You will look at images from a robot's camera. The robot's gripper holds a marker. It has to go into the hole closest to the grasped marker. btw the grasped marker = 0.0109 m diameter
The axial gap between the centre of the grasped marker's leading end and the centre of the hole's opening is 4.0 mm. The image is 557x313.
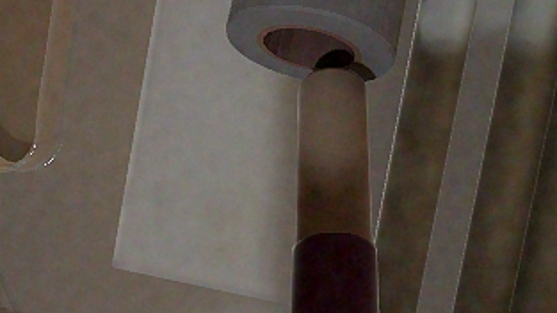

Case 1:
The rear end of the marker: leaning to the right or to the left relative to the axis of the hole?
right

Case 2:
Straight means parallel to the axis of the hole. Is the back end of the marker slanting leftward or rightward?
It slants rightward.

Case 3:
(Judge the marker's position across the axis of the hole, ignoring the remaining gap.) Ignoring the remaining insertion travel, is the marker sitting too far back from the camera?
Yes.

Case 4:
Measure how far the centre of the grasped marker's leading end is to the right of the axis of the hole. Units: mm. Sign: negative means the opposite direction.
4.3

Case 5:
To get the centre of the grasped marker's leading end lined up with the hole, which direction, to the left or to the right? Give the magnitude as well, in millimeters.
left, 4.3 mm

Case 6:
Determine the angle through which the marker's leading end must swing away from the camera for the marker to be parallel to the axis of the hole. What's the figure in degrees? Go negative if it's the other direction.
-16

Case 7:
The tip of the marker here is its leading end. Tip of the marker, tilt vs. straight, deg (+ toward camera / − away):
-16°
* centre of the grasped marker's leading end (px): [332, 85]
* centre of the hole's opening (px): [308, 49]
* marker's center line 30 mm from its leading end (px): [334, 276]
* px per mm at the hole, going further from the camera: 2.8
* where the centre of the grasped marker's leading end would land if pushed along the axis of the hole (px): [337, 59]
